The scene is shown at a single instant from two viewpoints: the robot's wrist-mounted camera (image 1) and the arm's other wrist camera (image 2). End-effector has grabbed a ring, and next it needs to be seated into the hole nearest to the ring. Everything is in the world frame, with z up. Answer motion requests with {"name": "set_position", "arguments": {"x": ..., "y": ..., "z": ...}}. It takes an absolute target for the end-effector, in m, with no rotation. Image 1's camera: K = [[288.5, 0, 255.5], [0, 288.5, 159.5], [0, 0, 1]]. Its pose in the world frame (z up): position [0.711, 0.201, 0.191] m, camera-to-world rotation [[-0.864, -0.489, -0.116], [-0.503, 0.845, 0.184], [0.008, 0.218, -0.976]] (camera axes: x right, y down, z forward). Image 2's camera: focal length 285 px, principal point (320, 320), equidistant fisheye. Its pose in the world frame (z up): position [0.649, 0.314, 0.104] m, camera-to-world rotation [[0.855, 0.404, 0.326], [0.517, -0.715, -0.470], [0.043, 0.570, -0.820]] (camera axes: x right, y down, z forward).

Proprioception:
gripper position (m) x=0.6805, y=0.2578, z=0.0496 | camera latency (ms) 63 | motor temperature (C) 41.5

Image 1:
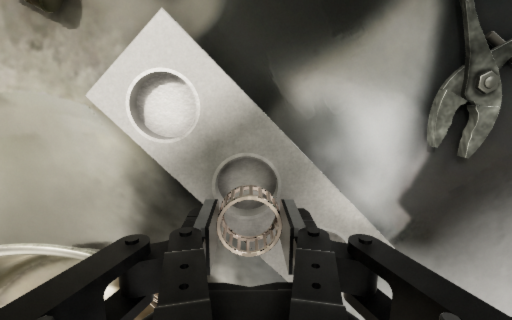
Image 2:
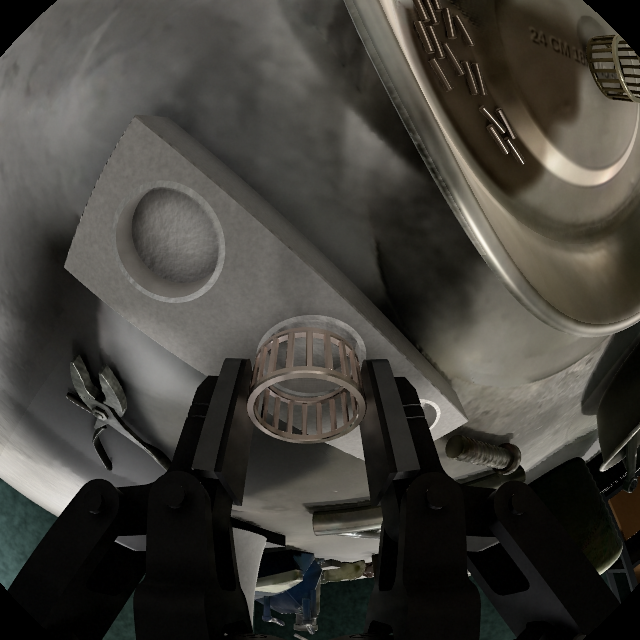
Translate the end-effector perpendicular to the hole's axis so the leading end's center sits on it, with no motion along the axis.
{"name": "set_position", "arguments": {"x": 0.6873, "y": 0.2496, "z": 0.0496}}
